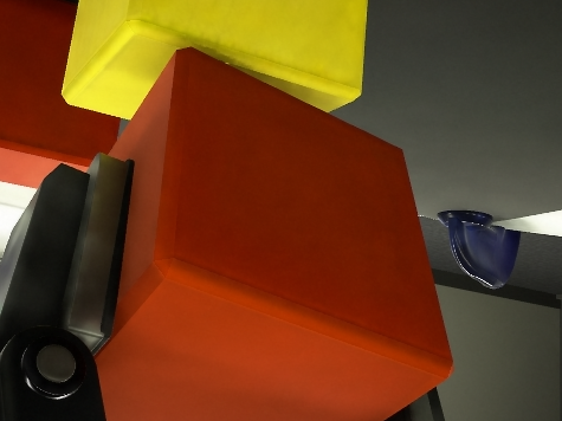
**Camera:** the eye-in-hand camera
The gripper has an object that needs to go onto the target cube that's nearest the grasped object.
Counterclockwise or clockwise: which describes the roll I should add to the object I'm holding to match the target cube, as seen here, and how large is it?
Counterclockwise, 2°.
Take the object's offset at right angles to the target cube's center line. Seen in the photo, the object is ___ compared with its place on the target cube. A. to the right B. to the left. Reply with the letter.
A
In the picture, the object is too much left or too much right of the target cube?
Too much right
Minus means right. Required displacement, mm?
8.5 mm
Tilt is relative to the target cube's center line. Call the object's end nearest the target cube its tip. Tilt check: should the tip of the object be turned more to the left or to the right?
right
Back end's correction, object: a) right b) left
b
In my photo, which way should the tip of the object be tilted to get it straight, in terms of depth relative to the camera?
Toward the camera
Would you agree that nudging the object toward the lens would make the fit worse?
Yes
